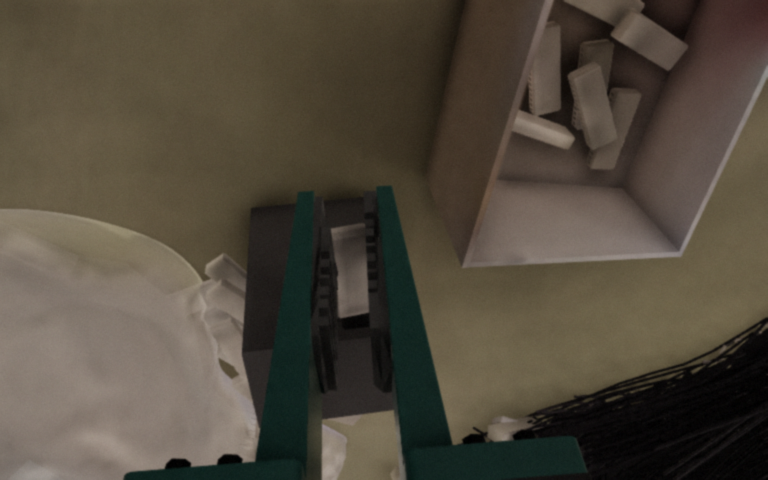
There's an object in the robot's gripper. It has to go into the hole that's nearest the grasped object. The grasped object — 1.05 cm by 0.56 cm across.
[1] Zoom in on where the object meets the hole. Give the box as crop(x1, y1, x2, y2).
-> crop(280, 180, 440, 340)
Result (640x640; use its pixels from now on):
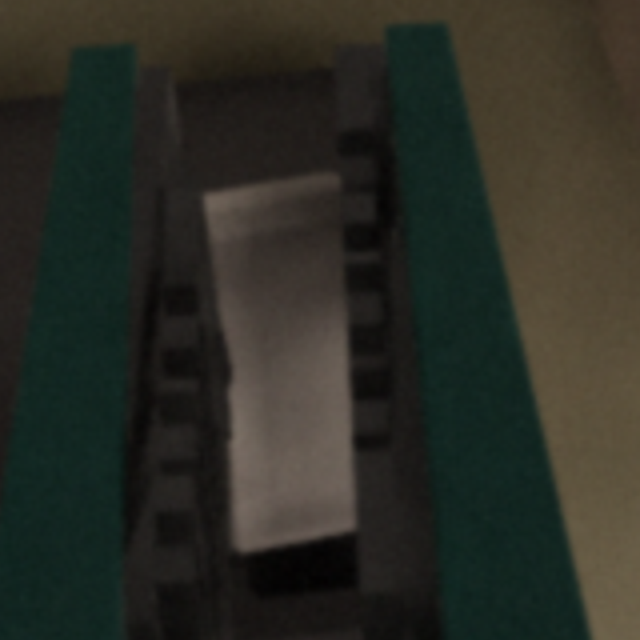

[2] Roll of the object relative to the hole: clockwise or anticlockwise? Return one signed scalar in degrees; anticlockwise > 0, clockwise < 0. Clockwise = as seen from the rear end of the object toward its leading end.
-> +7

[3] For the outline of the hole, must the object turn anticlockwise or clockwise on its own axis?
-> clockwise

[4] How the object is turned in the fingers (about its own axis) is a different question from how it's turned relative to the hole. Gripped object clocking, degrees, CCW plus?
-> +11°

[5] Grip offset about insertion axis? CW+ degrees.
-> -11°

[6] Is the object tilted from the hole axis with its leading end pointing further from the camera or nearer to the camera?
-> further

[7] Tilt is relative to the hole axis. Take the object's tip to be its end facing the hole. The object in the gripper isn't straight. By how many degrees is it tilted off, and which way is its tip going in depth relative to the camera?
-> 5°, tip away from the camera

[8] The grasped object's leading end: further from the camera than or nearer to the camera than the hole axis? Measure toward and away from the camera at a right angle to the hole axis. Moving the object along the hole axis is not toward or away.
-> further

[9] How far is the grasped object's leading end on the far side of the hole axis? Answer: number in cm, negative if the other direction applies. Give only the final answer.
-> +0.3

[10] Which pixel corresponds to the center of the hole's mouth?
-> (321, 560)

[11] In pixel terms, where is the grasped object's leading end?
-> (293, 521)

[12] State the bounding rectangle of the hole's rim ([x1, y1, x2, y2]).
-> [242, 522, 402, 600]

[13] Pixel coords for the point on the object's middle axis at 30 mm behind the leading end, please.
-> (275, 226)

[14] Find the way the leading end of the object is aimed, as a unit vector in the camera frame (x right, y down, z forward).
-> [0.01, 0.75, 0.66]

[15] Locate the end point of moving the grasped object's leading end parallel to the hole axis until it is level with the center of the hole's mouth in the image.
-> (294, 533)

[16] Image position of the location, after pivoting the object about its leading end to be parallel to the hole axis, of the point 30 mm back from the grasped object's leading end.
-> (271, 204)
